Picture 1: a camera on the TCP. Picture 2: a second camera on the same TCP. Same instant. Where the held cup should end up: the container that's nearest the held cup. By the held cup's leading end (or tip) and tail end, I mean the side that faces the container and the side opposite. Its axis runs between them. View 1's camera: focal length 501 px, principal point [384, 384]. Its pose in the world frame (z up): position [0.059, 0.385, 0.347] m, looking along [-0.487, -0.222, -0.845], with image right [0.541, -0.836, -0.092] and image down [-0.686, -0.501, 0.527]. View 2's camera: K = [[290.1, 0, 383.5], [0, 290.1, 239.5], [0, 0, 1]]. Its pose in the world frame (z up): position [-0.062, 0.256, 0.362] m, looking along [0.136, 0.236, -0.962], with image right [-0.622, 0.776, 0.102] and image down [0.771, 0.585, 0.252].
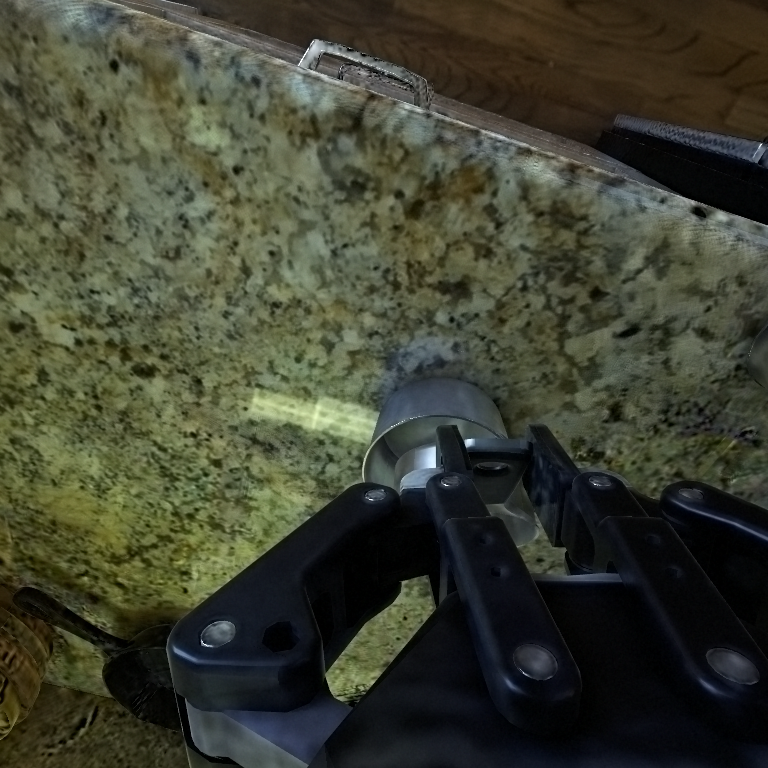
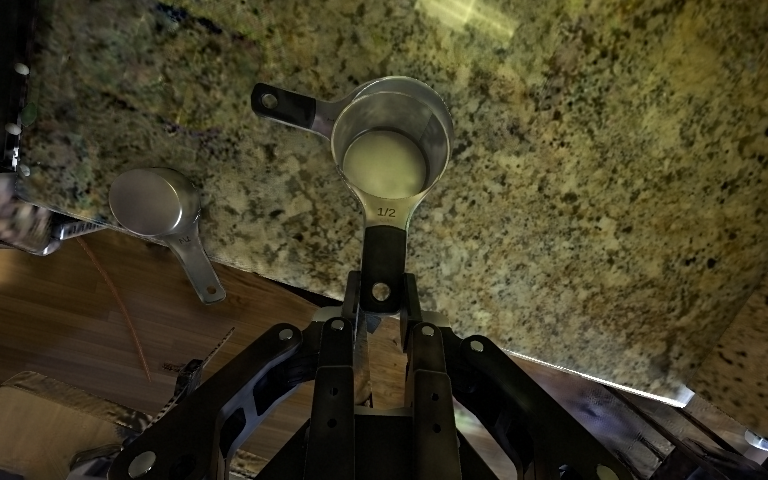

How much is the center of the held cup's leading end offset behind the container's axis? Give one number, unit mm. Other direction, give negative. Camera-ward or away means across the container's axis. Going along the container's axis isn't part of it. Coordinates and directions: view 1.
-21

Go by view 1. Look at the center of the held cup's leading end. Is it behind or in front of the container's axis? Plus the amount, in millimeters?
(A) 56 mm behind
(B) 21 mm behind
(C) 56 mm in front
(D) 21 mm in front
D

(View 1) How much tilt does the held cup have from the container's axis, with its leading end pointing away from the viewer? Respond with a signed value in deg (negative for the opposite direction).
-25.5

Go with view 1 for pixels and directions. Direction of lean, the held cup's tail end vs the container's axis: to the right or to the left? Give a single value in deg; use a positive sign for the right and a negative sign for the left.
0.0
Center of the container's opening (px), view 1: [439, 478]
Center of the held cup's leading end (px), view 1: [458, 466]
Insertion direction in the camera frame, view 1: [0.09, -0.53, 0.84]
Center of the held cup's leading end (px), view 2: [385, 168]
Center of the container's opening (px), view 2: [397, 140]
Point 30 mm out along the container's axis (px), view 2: [404, 136]
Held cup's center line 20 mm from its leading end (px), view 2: [388, 155]
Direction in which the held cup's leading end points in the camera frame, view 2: [-0.10, 0.19, 0.98]
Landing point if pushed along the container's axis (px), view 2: [383, 168]
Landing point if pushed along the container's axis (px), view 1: [457, 449]
